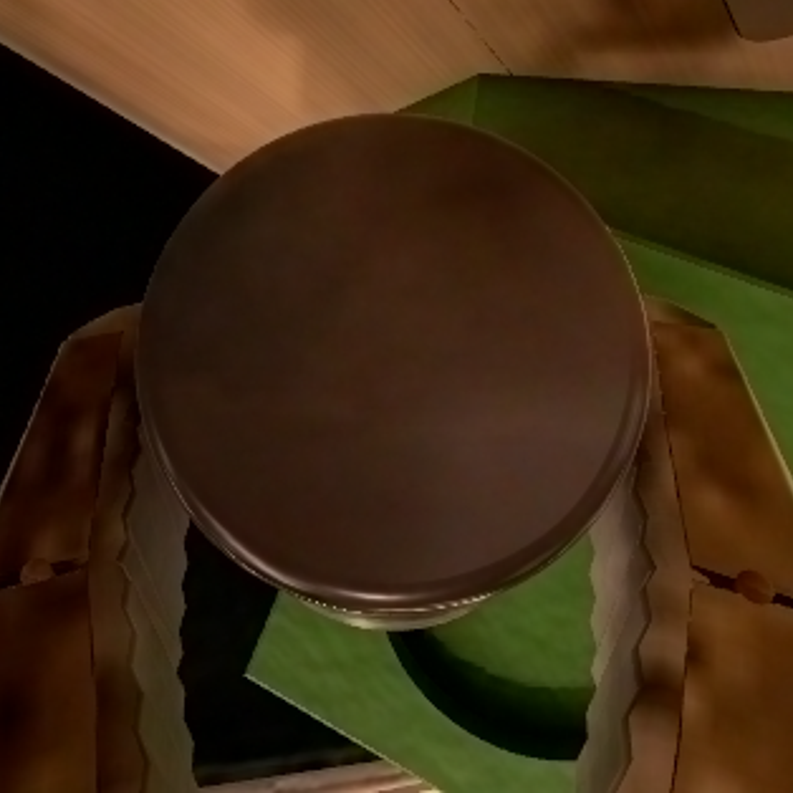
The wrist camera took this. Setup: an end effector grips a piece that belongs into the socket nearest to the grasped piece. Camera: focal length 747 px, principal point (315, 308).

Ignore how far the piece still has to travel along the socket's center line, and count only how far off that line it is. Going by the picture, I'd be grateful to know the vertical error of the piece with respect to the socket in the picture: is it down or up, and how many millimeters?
Up, 32.1 mm
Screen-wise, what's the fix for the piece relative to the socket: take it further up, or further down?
Take it further down on the screen.
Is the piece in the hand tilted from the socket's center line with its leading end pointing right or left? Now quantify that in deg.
Left, 10°
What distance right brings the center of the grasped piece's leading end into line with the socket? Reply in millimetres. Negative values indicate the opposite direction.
32.6
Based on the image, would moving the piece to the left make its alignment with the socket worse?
Yes
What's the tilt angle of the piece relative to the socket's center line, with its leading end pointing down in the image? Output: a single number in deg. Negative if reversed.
13
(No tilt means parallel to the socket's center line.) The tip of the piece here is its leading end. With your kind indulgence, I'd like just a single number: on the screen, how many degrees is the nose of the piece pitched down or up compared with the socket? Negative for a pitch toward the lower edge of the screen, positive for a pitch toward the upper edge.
-13°
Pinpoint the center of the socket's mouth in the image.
(538, 588)
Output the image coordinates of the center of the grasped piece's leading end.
(385, 449)
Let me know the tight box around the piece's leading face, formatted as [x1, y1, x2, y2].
[221, 292, 556, 629]
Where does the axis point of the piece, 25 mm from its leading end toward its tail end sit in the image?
(385, 436)
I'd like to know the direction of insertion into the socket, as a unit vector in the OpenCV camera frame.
[0.27, 0.06, 0.96]
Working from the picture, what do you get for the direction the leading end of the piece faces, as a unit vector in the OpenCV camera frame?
[0.09, 0.28, 0.95]
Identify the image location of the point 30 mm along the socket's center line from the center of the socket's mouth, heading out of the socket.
(540, 635)
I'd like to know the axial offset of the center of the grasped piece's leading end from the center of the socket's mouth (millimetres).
14.7 mm
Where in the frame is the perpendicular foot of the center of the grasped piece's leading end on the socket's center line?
(539, 609)
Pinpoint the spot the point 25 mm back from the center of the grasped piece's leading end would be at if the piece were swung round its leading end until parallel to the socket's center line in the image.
(362, 465)
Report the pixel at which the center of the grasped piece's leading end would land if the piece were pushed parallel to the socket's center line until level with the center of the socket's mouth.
(397, 442)
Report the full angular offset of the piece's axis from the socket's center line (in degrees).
17°
